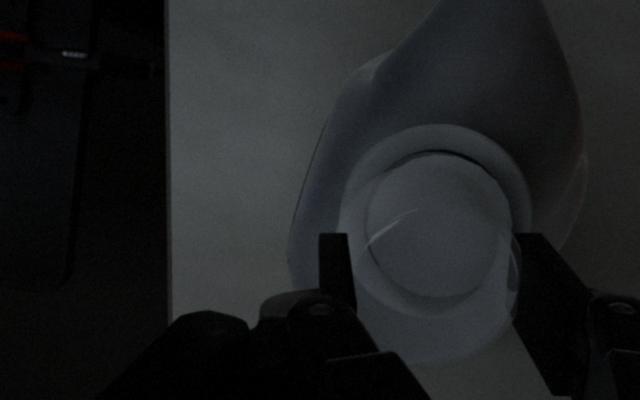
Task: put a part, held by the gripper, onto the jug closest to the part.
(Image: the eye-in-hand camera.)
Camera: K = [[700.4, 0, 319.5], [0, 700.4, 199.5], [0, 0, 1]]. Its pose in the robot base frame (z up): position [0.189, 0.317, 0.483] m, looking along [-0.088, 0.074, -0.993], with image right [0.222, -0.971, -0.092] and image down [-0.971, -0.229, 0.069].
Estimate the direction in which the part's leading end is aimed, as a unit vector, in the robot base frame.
[0.25, 0.16, -0.95]
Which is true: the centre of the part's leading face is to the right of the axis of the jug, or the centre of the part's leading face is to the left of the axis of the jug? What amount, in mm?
left, 6.2 mm
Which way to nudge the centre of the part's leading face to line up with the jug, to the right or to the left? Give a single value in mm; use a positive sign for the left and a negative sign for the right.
-6.2
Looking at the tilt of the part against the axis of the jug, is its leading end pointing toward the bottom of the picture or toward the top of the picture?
up
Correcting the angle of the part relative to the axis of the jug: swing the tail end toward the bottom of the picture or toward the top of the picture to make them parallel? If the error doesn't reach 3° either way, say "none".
up
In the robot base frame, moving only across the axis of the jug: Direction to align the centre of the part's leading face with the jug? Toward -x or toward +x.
+x
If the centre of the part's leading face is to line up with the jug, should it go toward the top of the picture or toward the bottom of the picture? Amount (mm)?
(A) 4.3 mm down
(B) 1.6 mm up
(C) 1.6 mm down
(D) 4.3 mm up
D
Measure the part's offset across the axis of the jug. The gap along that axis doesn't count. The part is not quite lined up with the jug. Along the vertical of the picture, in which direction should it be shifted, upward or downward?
Upward
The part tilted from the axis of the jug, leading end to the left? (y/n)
yes
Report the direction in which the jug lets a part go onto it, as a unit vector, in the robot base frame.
[0.00, 0.00, -1.00]
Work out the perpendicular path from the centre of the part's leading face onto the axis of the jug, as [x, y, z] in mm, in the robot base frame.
[5.5, -5.1, 0.0]
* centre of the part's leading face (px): (418, 245)
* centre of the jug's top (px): (439, 226)
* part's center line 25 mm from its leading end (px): (433, 288)
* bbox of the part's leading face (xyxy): [334, 163, 501, 319]
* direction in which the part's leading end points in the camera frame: [-0.02, -0.34, 0.94]
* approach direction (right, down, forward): [0.09, -0.07, 0.99]
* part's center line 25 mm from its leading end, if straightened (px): (423, 259)
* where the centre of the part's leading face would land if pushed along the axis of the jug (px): (416, 241)
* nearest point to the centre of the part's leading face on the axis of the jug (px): (441, 229)
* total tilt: 17°
